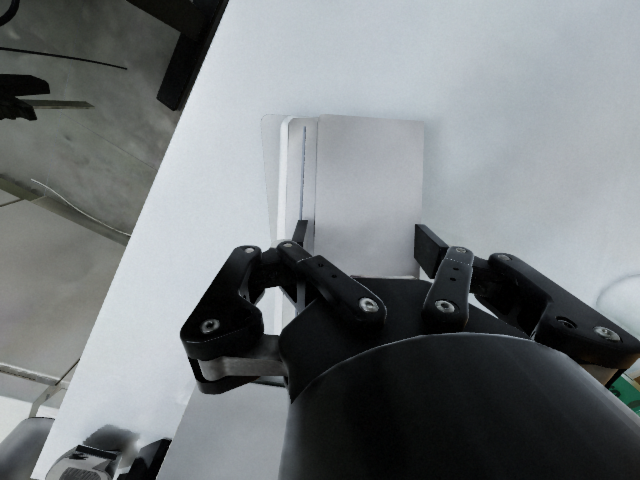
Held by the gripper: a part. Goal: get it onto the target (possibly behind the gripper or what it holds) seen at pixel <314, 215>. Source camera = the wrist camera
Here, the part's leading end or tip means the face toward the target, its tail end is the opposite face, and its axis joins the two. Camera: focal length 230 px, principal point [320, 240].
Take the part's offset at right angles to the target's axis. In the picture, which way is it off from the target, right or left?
right
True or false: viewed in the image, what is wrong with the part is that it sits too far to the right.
True
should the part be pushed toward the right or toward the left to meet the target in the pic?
toward the left
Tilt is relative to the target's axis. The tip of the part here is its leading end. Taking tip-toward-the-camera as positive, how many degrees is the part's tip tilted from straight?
-29 degrees
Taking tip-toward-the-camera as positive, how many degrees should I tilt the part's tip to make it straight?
29 degrees
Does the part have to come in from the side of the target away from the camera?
No
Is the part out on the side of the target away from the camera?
No
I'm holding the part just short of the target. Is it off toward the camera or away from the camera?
It's off toward the camera.
